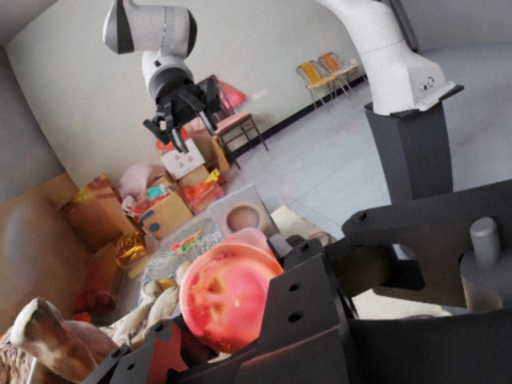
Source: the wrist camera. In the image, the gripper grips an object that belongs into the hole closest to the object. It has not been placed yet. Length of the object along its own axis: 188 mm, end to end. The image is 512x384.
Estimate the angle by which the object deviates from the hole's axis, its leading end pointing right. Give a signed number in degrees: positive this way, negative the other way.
+4.1

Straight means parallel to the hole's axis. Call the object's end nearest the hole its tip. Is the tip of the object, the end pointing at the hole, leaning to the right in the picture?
Yes

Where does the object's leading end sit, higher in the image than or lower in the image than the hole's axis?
Lower

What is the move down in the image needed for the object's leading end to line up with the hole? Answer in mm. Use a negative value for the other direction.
-22.1

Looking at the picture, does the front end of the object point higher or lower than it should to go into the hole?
lower
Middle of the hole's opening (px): (243, 222)
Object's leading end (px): (249, 244)

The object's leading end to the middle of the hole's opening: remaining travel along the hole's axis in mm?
Can't tell exactly from nearly end-on: roughly 0 to 20 mm. A side view would help.
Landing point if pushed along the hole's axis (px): (249, 242)
